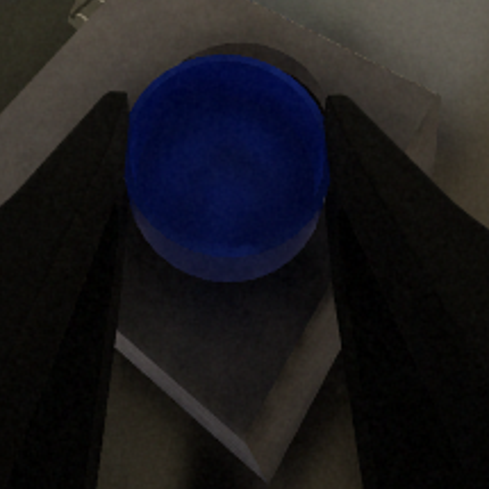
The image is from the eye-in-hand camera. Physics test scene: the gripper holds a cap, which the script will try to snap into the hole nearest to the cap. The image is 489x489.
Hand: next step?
Tilt the cap's rear end 8.4° left and 2.5° away from the camera, pivoting on its bottom. Shift the cap 3.9 mm right and 12.6 mm away from the camera. Then push it straight in.
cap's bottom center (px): [225, 180]
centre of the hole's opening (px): [234, 123]
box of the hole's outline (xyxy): [141, 43, 330, 220]
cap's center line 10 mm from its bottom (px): [226, 149]
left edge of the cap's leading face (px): [129, 202]
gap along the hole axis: 7.7 mm
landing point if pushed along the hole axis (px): [231, 202]
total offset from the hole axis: 13.2 mm
